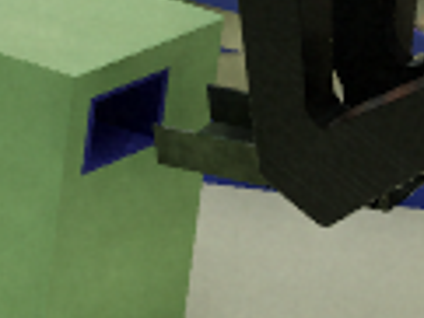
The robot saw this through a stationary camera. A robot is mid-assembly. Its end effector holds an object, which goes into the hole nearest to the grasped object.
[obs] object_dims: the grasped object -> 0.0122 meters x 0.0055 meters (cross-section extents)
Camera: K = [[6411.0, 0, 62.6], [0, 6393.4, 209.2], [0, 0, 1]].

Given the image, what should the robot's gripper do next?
Tilt the object's rear end 6 deg down in the image and 6 deg farther from the camera, pivoting on its leading end. Turn it 13 deg clockwise, as seen from its rear end. Move the object 2 mm down in the image and 2 mm closer to the camera. Then guide it straight in.
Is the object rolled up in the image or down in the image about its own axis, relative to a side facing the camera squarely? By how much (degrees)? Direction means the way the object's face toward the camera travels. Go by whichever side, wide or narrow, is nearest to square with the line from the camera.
down, 32 deg
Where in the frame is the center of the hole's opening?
(125, 120)
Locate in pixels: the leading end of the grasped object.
(183, 124)
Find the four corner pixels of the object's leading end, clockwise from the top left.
(152, 125), (208, 83), (213, 122), (157, 164)
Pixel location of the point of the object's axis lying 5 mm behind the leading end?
(216, 130)
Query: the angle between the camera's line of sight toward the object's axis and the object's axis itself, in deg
56 deg
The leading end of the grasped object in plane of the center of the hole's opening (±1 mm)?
no
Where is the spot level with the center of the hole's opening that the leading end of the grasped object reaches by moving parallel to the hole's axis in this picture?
(138, 109)
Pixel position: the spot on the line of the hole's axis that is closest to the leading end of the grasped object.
(170, 135)
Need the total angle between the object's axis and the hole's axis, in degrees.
8 deg
